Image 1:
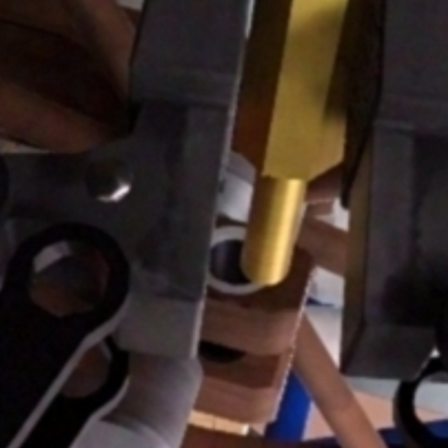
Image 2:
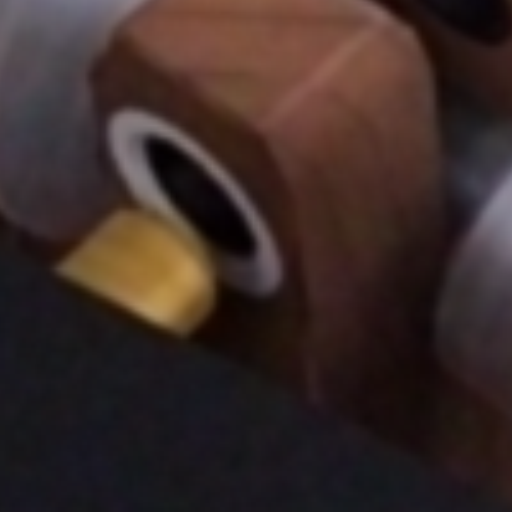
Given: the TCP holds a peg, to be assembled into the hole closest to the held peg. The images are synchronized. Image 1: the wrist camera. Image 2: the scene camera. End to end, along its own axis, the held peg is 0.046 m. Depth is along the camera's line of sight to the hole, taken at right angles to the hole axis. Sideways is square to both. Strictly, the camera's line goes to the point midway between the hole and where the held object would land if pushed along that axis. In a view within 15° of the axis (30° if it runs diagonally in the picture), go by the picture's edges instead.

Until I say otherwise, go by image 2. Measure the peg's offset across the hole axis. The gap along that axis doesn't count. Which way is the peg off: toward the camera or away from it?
Toward the camera, 4.4 mm.
